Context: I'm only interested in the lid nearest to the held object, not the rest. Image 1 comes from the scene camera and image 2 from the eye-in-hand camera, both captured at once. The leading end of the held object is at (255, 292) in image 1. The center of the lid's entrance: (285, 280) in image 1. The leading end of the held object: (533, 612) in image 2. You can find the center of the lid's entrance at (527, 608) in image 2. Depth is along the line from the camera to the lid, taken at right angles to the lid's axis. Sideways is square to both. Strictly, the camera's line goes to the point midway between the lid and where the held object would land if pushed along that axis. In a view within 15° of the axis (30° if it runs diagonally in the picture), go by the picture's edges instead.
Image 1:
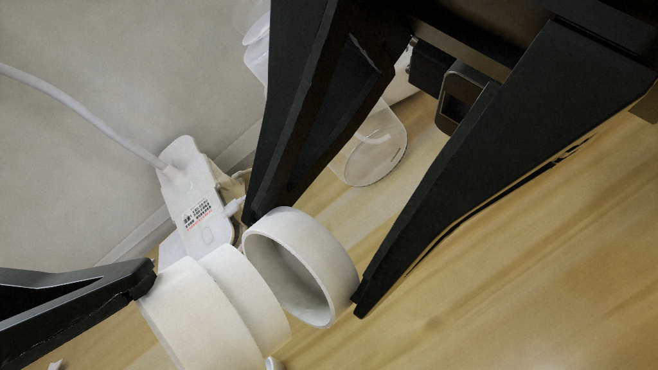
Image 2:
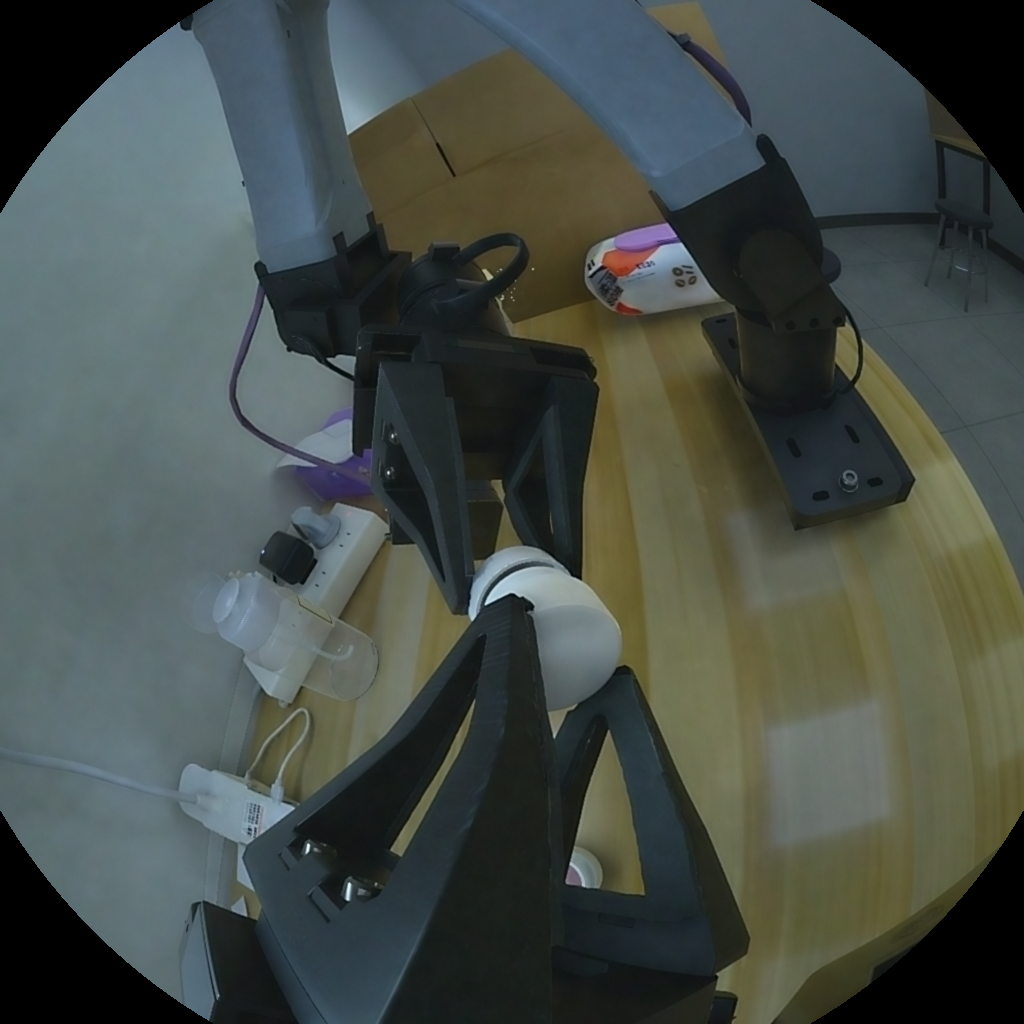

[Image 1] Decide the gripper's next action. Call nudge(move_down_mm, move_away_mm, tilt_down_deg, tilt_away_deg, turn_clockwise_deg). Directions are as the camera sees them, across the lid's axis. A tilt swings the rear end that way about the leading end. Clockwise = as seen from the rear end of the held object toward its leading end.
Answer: nudge(3.1, 2.6, 7, -6, 0)
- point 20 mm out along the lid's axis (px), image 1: (228, 334)
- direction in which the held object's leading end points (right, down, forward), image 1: [0.75, -0.49, 0.43]
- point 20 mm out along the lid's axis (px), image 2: (556, 641)
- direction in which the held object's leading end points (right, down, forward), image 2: [-0.20, -0.31, 0.93]
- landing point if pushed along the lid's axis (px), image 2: (522, 598)
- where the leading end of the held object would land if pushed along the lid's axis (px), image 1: (280, 269)
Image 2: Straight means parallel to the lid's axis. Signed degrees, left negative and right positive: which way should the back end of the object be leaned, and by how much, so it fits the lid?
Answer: +8.9°
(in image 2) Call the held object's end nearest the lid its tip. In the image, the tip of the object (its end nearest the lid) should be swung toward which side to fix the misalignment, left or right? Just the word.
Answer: left
